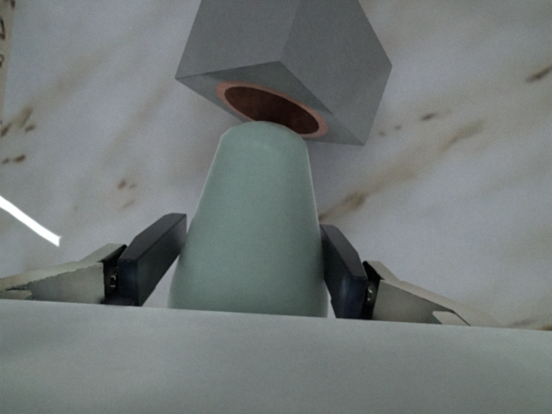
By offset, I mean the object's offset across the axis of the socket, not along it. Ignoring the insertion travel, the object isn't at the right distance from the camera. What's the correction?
Move it farther from the camera.
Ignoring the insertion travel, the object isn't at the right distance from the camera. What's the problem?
It's too close to the camera.
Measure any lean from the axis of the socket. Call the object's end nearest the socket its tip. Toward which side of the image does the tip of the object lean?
Left
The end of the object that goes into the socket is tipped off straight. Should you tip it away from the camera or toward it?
away
